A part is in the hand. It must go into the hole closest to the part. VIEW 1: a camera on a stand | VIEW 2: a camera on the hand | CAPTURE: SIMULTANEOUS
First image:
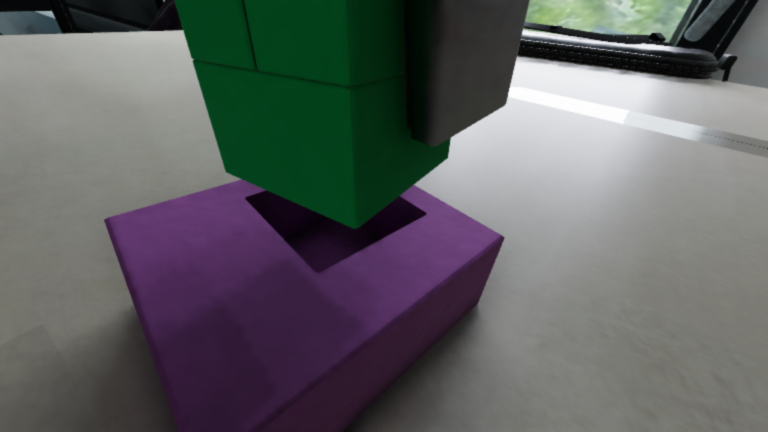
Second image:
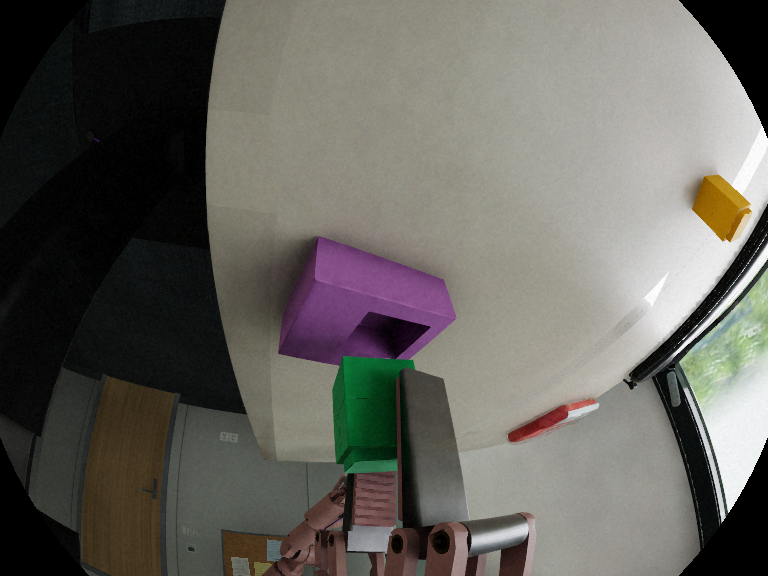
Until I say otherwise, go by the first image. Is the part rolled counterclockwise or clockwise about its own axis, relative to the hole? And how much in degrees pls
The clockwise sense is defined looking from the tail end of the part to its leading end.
13° counterclockwise
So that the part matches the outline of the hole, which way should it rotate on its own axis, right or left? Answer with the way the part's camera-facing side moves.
Left
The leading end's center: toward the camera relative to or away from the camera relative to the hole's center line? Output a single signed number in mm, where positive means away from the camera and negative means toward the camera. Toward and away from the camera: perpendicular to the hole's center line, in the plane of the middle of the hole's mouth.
-9.7
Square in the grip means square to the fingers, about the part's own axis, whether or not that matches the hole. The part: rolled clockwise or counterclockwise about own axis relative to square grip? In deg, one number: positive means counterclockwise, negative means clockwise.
14
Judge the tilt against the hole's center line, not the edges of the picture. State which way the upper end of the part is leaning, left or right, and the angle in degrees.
Left, 3 degrees
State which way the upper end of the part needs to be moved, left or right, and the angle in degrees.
Right, 3 degrees
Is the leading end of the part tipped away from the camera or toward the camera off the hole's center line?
Toward
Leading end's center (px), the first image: (343, 164)
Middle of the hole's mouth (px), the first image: (336, 205)
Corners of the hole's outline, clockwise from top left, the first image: (243, 197), (348, 164), (428, 213), (316, 273)
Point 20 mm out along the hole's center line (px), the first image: (335, 130)
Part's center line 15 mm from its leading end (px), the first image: (338, 84)
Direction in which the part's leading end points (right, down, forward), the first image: [-0.02, 0.83, 0.56]
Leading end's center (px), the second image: (370, 376)
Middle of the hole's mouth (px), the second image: (383, 338)
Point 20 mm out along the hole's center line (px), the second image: (388, 375)
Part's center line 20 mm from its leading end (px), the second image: (375, 415)
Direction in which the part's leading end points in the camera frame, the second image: [-0.13, -0.68, 0.72]
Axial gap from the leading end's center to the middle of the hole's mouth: 16.8 mm
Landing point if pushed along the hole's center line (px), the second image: (367, 345)
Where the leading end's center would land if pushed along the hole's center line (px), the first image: (343, 229)
